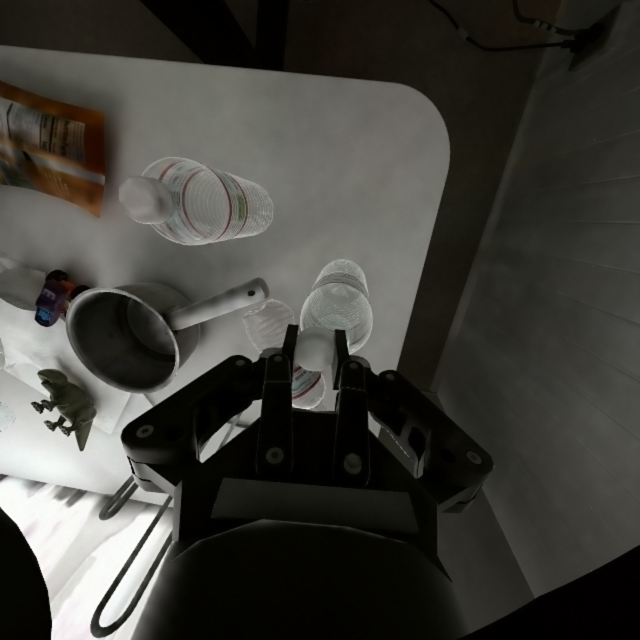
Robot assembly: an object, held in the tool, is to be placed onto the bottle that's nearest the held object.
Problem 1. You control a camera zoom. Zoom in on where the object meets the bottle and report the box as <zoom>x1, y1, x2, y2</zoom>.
<zoom>250, 270, 380, 400</zoom>
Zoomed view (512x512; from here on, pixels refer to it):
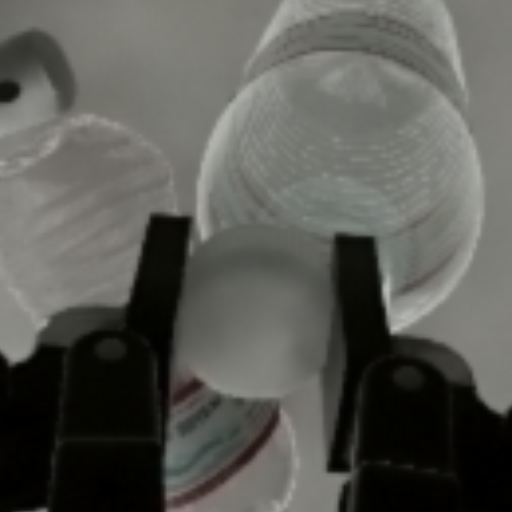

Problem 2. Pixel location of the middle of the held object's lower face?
(256, 299)

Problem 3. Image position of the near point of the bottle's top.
(342, 204)

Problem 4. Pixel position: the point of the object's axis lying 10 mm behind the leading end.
(255, 323)

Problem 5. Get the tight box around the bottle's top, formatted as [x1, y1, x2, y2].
[251, 202, 403, 340]

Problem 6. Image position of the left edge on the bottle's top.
(252, 257)

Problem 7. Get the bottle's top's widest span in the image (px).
152

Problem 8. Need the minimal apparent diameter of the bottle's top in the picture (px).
134

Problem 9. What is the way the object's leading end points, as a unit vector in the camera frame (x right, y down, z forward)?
[-0.01, -0.29, 0.96]

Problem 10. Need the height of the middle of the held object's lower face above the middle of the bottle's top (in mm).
17.8

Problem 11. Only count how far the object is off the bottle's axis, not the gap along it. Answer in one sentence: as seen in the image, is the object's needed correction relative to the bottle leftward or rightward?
Its needed correction is rightward.

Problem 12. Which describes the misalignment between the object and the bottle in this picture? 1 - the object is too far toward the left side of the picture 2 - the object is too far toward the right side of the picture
1

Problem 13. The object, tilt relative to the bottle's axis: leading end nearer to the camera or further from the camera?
further

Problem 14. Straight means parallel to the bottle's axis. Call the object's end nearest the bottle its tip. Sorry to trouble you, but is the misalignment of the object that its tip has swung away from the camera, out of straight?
Yes

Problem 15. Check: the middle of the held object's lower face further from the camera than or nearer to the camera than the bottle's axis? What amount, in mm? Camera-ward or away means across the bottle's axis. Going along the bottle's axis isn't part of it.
1.0 mm nearer

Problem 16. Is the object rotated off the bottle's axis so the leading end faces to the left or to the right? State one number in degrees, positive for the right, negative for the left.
-6

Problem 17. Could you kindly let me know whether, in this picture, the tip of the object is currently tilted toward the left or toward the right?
The tip is tilted toward the left.
